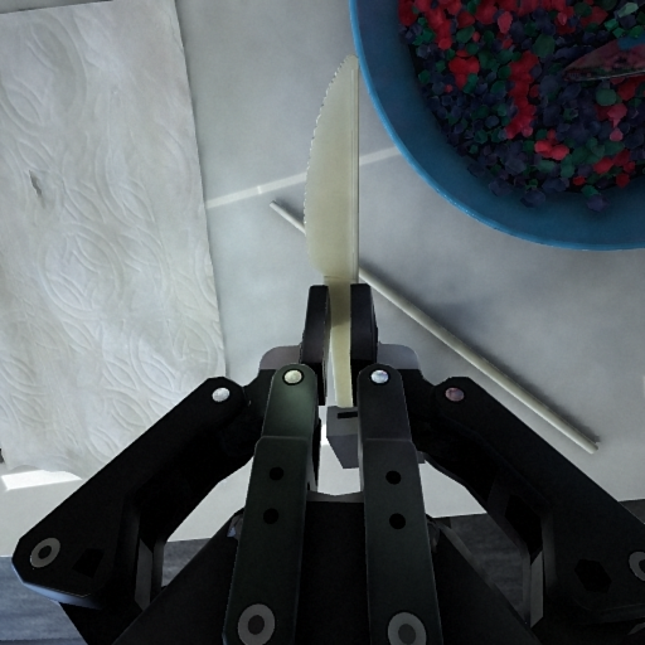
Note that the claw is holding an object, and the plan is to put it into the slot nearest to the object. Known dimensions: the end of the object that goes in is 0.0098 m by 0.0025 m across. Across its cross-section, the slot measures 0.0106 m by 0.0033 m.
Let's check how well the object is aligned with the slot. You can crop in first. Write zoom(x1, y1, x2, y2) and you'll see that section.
zoom(270, 330, 400, 460)
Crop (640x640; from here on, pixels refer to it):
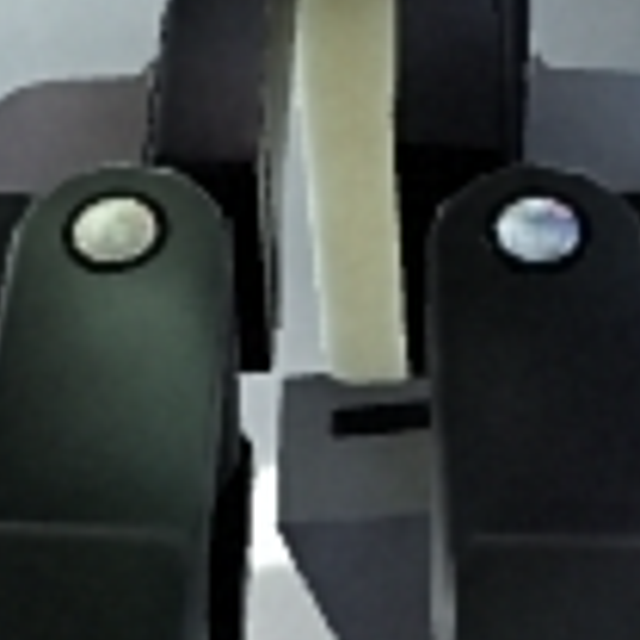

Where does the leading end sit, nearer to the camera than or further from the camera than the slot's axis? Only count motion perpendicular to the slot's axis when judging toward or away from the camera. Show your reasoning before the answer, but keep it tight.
Leading end at [373, 373], slot at [383, 418]
Gap along the axis ≈ 4.1 mm
Pushed straight in, it lands at [382, 395]
Its miss has a component of 21.8 px further from the camera
Scale that way ≈ 8.91 px/mm
Offset = 21.8 / 8.91 = 2.4 mm
Answer: further

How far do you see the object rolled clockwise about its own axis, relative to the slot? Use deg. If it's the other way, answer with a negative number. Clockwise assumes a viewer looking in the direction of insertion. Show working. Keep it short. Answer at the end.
Across its leading end, its midline runs from [328, 374] to [417, 372]
Matched to the slot, that would run from [328, 372] to [417, 374]
So it's rolled about 2° anticlockwise
Answer: -2

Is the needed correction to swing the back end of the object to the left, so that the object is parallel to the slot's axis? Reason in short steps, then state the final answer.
Leading end at [373, 373]
30 mm back along its center line: [366, 188]
If it were straight, that would be at [295, 193]
The difference has a component of 67.4 px to the right
At about 11.6 px/mm, that's 67.4 / 11.6 = 5.8 mm
Its back end leans asin(5.8 / 30) = 11° that way, so its leading end points to the left
Answer: yes

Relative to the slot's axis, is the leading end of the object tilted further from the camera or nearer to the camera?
further

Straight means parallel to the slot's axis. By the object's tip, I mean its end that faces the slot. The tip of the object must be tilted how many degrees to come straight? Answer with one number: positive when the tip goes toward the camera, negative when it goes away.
+4°

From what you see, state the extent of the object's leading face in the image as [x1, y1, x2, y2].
[328, 361, 418, 385]

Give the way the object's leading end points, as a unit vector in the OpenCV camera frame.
[0.06, 0.67, 0.74]
